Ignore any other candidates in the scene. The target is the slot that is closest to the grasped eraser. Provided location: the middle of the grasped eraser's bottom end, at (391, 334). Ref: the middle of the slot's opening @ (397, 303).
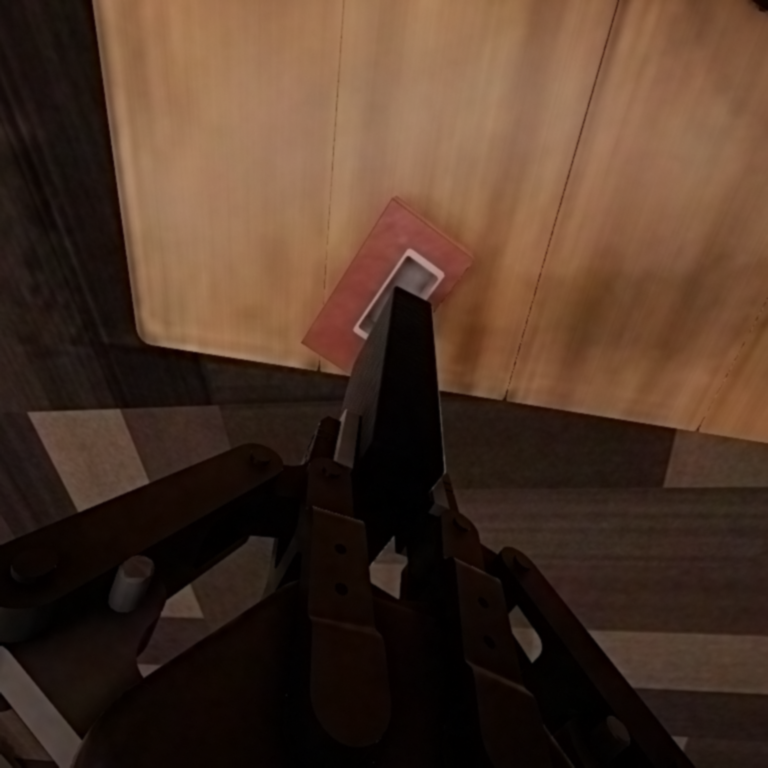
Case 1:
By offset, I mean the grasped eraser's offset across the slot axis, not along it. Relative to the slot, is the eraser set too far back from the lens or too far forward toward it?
Too far back from the lens, 9.2 mm.
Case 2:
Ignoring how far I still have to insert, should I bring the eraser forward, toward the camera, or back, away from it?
I should bring it forward.
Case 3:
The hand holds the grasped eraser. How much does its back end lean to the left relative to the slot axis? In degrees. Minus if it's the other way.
-3
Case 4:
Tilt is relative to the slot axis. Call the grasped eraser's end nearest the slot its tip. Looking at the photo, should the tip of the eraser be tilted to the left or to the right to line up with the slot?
To the right.
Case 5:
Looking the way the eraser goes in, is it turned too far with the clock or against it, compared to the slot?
Against it
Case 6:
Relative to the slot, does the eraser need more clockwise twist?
Yes.
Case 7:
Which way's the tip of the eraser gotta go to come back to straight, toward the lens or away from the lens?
Away
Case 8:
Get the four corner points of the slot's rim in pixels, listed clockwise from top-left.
(407, 254), (439, 278), (387, 347), (357, 327)
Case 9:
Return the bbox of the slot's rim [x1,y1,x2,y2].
[357, 254, 439, 347]
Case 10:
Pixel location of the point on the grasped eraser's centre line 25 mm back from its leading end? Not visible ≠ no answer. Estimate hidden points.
(388, 354)
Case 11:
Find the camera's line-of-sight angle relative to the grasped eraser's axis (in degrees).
25
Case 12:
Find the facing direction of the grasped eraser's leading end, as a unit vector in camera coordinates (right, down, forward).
[0.07, -0.52, 0.85]
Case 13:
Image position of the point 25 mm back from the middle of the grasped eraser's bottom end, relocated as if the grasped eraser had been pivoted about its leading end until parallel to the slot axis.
(387, 350)
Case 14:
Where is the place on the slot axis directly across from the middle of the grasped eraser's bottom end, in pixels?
(392, 319)
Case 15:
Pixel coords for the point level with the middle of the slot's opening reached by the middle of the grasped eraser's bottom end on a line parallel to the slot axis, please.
(395, 317)
